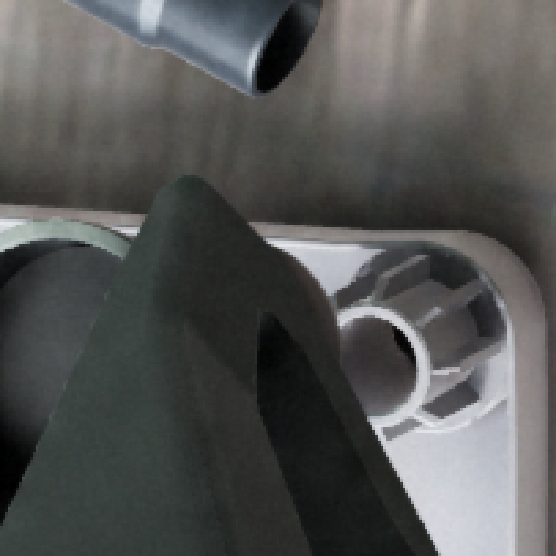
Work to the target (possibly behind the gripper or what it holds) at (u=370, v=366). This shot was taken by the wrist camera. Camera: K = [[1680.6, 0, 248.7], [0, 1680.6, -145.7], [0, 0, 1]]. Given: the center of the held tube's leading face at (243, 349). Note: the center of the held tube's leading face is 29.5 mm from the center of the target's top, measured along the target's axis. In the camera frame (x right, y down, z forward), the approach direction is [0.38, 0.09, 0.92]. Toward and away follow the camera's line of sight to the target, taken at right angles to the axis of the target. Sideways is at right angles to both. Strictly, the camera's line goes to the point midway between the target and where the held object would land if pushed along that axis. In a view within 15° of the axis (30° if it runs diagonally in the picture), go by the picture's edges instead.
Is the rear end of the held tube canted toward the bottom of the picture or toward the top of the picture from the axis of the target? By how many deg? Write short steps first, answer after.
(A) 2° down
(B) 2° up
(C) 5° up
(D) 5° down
Leading end at (243, 349)
30 mm back along its center line: (108, 381)
If it were straight, that would be at (109, 412)
The difference has a component of 28.3 px toward the top of the picture
At about 11.98 px/mm, that's 28.3 / 11.98 = 2.4 mm
Its rear end leans asin(2.4 / 30) = 5° that way, so its leading end points toward the bottom of the picture
Answer: C

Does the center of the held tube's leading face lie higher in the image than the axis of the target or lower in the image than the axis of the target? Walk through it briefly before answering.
Leading end at (243, 349), target at (370, 366)
Gap along the axis ≈ 29.5 mm
Pushed straight on, it lands at (338, 304)
Its miss has a component of 69.0 px toward the top of the picture
Scale that way ≈ 8.81 px/mm
Offset = 69.0 / 8.81 = 7.8 mm
Answer: Higher
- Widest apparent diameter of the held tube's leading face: 230 px
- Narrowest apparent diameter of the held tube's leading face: 202 px
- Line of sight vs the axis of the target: 21°
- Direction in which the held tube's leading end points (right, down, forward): [0.38, 0.18, 0.91]
